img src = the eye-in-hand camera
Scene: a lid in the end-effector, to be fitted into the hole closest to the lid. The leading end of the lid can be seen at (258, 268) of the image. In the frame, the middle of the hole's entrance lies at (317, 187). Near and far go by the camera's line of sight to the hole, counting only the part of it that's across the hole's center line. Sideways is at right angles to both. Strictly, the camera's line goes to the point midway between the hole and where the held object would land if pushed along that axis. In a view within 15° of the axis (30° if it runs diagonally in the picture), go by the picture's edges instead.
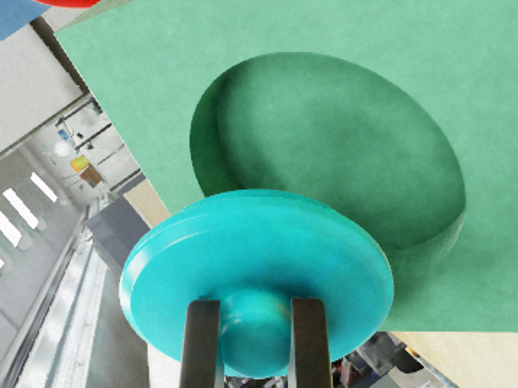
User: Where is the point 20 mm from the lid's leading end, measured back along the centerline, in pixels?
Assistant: (257, 343)
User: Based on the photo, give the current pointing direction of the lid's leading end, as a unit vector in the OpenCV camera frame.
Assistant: [-0.01, -0.74, 0.68]
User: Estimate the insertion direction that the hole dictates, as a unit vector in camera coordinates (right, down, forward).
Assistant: [0.39, -0.66, 0.64]
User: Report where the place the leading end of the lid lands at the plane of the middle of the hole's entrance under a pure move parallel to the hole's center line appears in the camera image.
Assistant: (276, 238)
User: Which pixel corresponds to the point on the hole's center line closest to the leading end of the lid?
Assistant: (299, 217)
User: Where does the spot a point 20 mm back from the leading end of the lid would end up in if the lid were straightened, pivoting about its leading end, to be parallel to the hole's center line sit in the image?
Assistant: (217, 335)
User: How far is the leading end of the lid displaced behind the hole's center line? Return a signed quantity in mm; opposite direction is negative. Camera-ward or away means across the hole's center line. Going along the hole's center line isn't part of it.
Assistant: +20.6
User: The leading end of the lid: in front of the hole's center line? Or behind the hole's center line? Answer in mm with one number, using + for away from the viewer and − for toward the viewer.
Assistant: +20.6
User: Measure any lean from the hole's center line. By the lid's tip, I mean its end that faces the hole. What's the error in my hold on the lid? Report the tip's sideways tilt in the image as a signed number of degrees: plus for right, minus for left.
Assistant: -22°
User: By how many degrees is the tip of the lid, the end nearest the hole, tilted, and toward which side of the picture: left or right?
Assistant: 22° to the left
